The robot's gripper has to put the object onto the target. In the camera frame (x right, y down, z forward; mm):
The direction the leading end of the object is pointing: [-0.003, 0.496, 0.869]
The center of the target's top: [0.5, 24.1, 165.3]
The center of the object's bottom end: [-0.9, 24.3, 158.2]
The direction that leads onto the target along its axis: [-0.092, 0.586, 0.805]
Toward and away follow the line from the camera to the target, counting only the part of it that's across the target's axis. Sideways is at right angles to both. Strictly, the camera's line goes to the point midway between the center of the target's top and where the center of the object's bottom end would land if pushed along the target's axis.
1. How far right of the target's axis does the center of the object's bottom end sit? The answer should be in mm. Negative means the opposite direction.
-1.1
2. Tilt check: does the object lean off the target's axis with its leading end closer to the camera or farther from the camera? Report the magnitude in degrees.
7° farther
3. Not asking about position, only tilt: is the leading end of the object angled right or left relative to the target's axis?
right
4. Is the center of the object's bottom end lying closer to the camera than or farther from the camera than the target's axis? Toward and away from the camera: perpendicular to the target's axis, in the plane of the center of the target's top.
closer
